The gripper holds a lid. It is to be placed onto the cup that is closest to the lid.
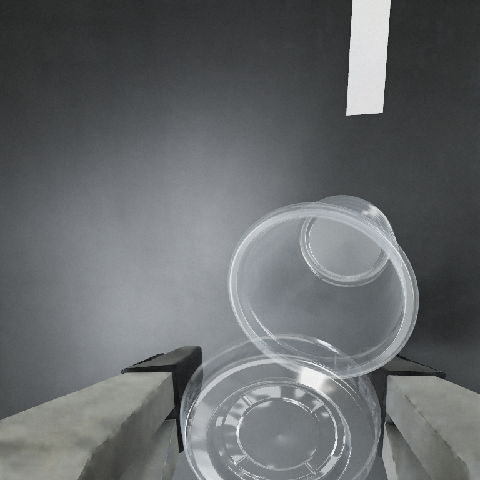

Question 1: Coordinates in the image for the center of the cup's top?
(316, 297)
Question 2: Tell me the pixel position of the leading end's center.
(279, 423)
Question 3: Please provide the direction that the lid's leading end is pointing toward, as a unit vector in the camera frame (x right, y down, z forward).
[0.07, -0.30, 0.95]
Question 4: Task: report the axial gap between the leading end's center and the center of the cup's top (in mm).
7.9 mm
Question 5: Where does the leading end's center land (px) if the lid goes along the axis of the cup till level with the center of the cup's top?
(288, 402)
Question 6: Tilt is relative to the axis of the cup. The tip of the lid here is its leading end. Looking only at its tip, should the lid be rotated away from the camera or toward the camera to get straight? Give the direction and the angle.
Toward the camera, 9.6°
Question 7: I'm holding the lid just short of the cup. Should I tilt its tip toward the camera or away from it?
Toward the camera.
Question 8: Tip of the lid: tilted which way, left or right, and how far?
13.1° to the left
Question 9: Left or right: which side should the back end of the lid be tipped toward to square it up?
Left
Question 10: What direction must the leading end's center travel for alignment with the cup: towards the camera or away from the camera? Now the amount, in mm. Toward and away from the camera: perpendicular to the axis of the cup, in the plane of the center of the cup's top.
Towards, 30.3 mm
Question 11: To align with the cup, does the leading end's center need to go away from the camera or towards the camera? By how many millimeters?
Towards, 30.3 mm
